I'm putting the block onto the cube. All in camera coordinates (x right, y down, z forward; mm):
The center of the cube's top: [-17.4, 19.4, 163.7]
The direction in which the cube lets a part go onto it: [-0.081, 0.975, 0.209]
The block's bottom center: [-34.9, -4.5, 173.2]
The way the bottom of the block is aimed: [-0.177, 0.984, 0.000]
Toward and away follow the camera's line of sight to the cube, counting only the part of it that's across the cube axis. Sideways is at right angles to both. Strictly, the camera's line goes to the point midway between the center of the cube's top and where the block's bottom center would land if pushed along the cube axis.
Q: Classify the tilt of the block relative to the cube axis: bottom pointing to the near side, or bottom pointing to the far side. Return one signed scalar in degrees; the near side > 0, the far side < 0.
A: 11
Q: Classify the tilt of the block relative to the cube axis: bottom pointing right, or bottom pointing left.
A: Left
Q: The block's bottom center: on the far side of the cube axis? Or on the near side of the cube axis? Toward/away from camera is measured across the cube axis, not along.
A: Far side
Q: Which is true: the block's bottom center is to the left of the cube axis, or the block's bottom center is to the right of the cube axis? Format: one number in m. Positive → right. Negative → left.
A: -0.0170
